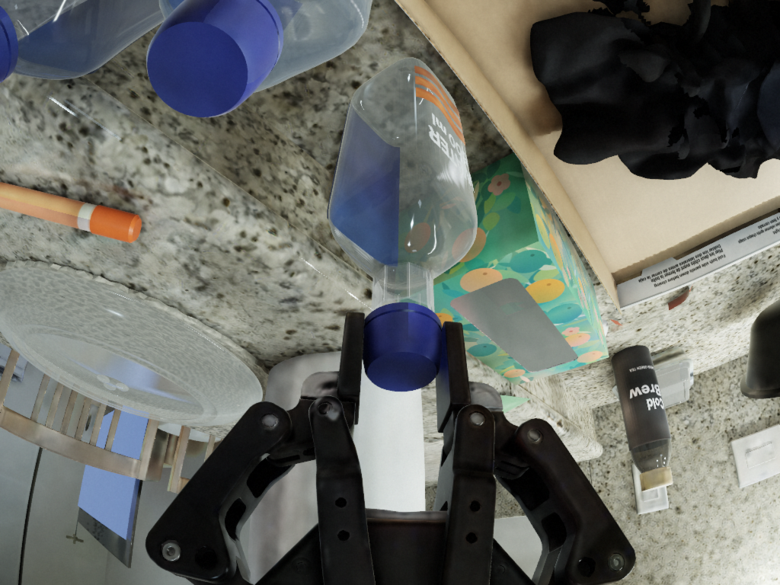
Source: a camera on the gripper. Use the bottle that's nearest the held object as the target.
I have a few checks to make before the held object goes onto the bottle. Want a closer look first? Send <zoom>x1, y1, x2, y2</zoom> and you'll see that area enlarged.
<zoom>350, 260, 490, 400</zoom>
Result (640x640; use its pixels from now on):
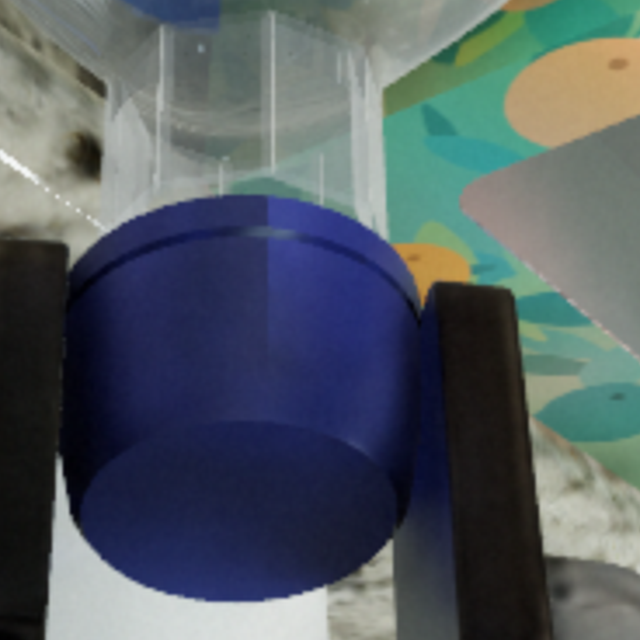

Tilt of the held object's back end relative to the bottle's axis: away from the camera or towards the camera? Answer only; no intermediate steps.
Towards

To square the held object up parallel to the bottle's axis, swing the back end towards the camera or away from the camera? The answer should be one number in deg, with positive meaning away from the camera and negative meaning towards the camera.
12

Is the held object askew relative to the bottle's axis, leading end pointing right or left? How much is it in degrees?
Left, 1°
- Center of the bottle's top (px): (244, 249)
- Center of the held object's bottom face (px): (237, 315)
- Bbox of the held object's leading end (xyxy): [55, 185, 419, 427]
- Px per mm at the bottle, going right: 11.3
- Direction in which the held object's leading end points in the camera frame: [0.01, -0.68, 0.73]
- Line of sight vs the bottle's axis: 58°
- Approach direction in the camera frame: [0.02, -0.82, 0.57]
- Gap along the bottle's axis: 6.9 mm
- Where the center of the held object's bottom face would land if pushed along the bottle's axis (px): (238, 248)
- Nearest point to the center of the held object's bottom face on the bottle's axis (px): (243, 316)
